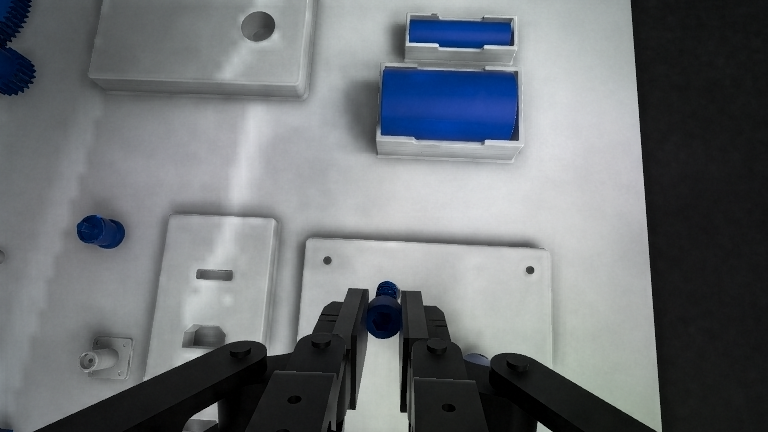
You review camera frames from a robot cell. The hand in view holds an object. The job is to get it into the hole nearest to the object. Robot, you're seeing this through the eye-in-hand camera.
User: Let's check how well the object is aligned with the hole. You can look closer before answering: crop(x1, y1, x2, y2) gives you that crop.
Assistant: crop(340, 240, 440, 340)
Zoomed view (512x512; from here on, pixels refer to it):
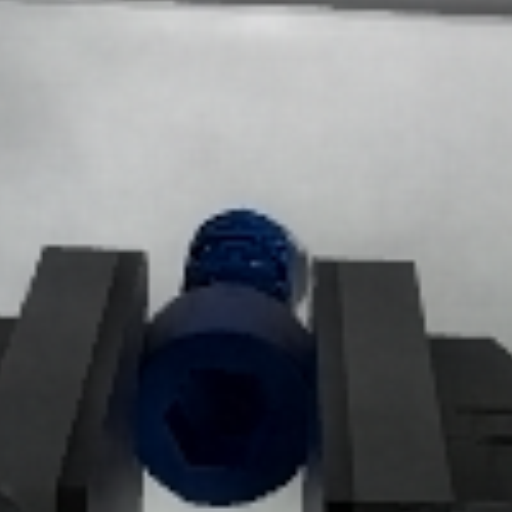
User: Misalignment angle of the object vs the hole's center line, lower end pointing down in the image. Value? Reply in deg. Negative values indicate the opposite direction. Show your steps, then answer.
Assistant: Lower end at (240, 258)
20 mm back along its center line: (227, 367)
If it were straight, that would be at (234, 243)
The difference has a component of 123.1 px down in the image
At about 14.95 px/mm, that's 123.1 / 14.95 = 8.2 mm
Its upper end leans asin(8.2 / 20) = 24° that way, so its lower end points up in the image
So: -24
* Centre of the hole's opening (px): (256, 272)
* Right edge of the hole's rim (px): (308, 272)
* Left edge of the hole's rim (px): (204, 272)
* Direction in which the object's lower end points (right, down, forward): [0.05, -0.21, 0.98]
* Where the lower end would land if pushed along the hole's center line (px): (245, 271)
